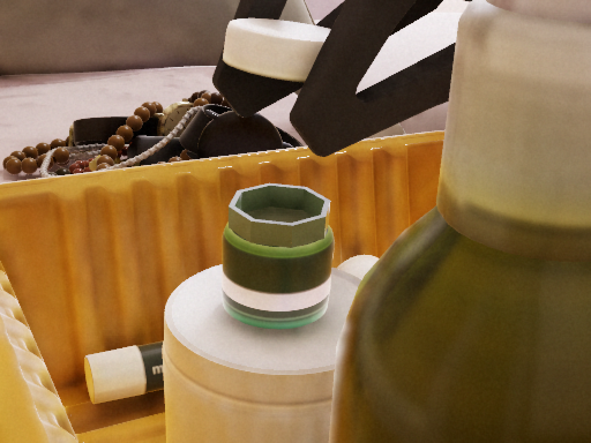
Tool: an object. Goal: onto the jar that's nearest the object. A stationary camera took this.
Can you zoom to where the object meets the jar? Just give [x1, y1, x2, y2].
[160, 10, 470, 320]
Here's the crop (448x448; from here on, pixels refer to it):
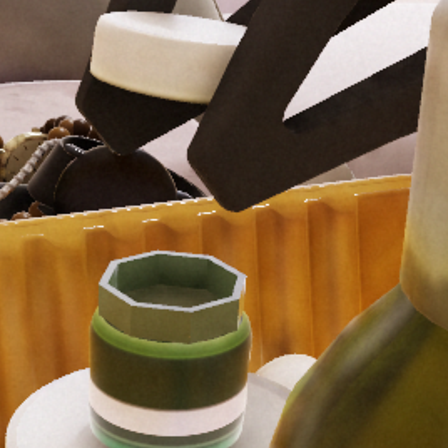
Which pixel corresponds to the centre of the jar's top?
(173, 278)
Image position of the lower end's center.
(184, 85)
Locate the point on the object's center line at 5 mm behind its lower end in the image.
(188, 55)
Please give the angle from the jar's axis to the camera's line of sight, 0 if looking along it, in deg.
66
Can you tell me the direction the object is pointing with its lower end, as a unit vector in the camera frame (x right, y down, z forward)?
[-0.13, 0.93, 0.36]
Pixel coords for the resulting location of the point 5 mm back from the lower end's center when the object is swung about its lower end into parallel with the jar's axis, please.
(186, 55)
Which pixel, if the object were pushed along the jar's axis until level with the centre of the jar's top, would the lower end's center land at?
(178, 272)
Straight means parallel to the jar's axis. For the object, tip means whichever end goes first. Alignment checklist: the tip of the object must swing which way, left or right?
right
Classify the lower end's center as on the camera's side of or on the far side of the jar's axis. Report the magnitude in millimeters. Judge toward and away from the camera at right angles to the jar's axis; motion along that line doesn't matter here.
2.9 mm to the far side
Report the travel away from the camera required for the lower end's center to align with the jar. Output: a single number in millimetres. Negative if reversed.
-2.9
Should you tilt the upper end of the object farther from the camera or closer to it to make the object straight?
closer
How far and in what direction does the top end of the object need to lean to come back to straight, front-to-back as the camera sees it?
4° toward the camera
